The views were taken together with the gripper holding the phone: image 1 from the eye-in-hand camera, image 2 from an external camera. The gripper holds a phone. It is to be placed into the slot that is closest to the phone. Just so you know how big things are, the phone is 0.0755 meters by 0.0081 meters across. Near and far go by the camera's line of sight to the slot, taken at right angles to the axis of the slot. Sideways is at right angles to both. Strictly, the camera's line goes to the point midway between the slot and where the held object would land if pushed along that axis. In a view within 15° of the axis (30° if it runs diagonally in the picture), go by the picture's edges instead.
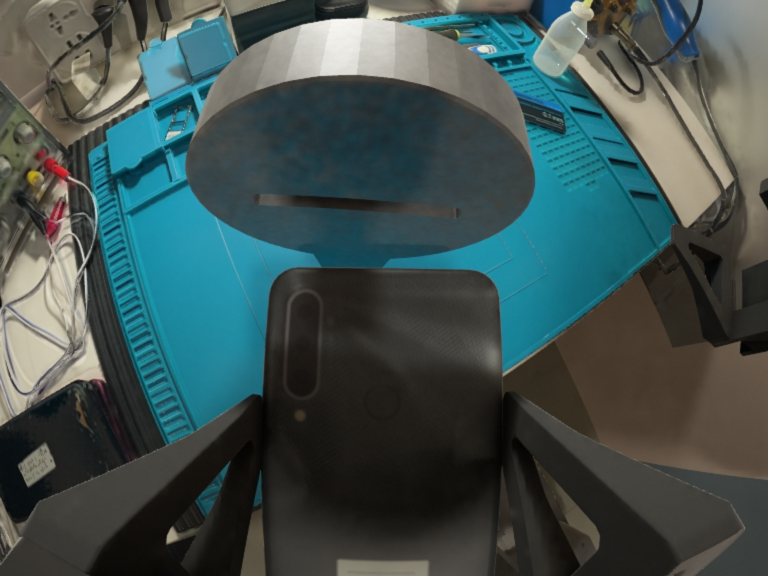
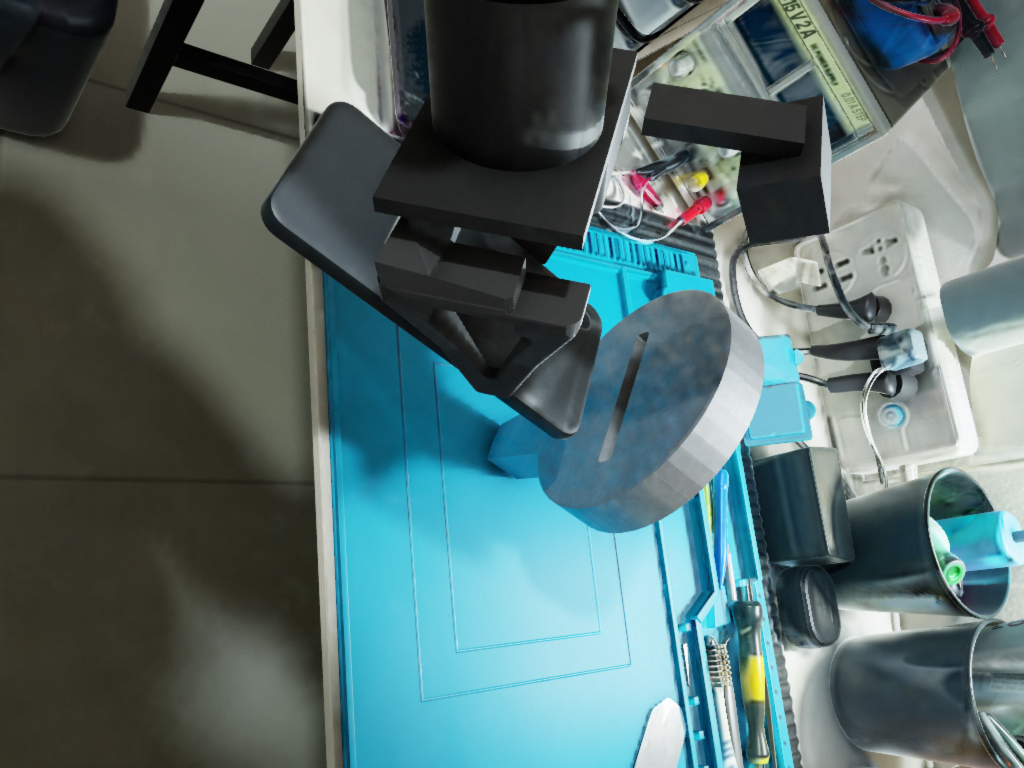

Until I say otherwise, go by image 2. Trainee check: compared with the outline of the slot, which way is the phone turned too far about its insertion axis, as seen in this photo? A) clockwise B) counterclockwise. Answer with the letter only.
B
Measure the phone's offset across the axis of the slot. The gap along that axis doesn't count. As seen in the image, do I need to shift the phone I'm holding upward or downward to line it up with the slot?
upward
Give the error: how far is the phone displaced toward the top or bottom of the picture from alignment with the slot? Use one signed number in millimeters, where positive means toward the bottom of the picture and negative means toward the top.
+5.5 mm
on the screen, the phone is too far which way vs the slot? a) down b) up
a
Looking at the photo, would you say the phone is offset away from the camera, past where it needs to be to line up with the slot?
No
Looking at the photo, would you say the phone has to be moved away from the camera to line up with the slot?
Yes
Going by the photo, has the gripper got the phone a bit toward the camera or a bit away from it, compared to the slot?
A bit toward the camera, 8.9 mm.
